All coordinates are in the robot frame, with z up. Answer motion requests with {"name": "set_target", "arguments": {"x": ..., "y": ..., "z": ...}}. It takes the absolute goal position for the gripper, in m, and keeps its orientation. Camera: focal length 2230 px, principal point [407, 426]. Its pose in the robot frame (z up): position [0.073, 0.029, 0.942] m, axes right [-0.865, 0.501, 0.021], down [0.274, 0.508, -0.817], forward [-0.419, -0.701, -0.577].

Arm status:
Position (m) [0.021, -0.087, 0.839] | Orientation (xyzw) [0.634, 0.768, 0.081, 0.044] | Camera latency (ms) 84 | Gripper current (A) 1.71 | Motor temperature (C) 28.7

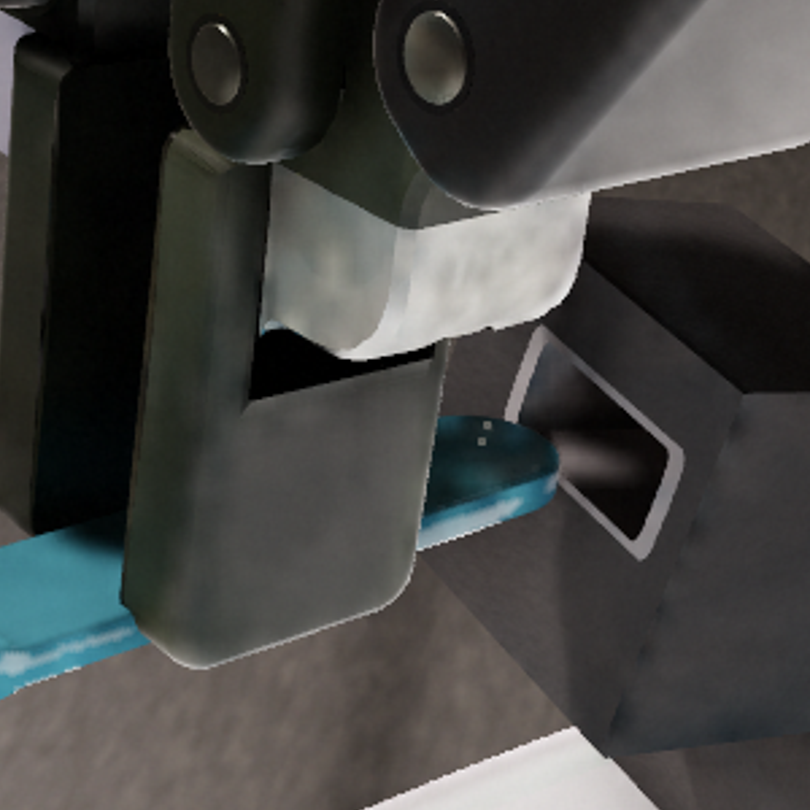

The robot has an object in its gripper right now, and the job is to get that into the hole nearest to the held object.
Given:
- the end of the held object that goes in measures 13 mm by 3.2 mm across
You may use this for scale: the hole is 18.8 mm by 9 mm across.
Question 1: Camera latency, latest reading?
84 ms
